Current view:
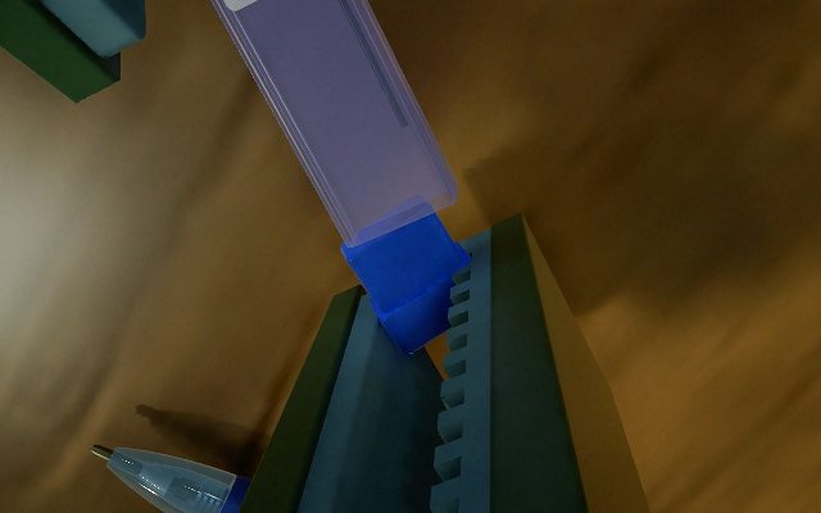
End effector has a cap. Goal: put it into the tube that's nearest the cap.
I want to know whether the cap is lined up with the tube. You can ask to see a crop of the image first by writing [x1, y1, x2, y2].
[280, 150, 520, 390]
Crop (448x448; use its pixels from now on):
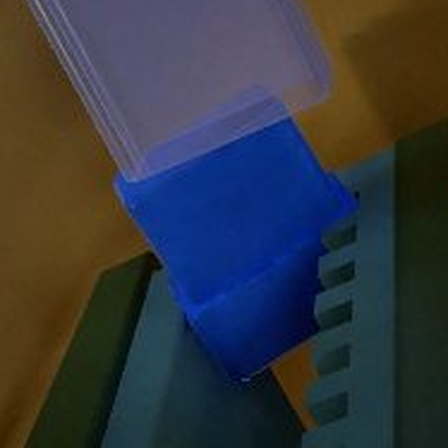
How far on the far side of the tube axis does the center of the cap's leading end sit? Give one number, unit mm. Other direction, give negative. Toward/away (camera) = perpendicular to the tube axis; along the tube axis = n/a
3.8
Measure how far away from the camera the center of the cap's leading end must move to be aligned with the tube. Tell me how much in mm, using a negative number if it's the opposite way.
-3.8
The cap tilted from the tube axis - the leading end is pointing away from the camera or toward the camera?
toward
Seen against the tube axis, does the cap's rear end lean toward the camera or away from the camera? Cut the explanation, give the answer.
away
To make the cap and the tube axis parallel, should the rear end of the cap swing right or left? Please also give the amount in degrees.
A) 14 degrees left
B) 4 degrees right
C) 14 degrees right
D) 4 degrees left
D
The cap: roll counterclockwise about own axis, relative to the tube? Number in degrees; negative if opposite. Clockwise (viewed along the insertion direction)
-18
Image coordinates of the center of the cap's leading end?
[193, 139]
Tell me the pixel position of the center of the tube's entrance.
[232, 125]
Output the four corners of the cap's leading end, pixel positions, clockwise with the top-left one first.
[106, 176], [261, 74], [283, 101], [123, 207]
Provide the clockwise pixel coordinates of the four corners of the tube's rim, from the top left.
[148, 149], [324, 72], [321, 99], [137, 179]
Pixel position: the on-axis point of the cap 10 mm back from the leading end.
[284, 278]
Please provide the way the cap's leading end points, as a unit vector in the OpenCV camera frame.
[-0.46, -0.71, -0.53]
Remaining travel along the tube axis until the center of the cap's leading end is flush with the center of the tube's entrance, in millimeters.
0.9 mm
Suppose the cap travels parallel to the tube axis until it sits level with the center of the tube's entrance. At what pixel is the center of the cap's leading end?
[185, 124]
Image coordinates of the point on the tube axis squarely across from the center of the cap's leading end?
[240, 140]
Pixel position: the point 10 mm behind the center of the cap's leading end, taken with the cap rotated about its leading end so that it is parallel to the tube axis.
[281, 304]
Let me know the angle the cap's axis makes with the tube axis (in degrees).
14 degrees
